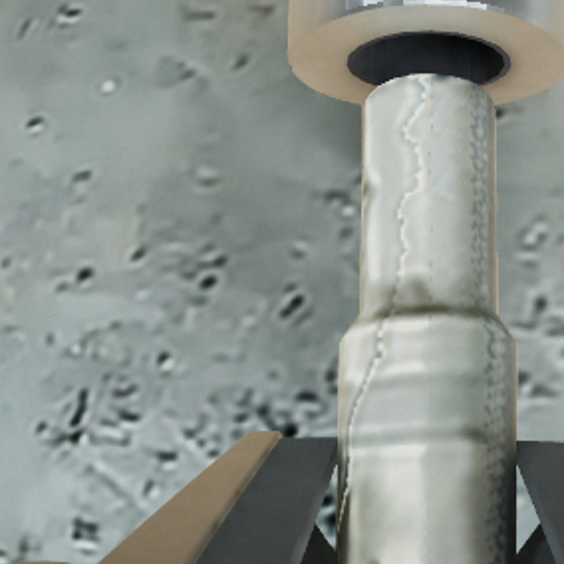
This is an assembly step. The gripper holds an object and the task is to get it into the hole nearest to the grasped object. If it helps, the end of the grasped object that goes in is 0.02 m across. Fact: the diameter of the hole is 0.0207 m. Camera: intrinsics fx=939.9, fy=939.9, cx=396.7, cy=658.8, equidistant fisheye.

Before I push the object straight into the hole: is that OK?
Not yet. Swing the object's back end 7 deg to the far side, pivoting on its leading end. Then guide it straight in.

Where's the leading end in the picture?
[429, 103]

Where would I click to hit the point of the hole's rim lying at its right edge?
[504, 65]

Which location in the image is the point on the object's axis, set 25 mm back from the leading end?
[429, 266]

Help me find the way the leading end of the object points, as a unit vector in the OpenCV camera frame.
[0.01, -1.00, -0.09]

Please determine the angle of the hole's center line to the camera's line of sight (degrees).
66

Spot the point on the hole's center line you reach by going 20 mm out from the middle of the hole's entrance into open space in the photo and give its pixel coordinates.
[429, 194]

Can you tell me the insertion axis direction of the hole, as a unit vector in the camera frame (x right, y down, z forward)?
[0.00, -0.98, -0.21]

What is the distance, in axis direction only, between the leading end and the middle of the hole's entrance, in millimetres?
6

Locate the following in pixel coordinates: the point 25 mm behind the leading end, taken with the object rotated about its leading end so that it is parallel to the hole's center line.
[430, 272]

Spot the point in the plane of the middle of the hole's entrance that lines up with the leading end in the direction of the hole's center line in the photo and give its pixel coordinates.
[429, 65]
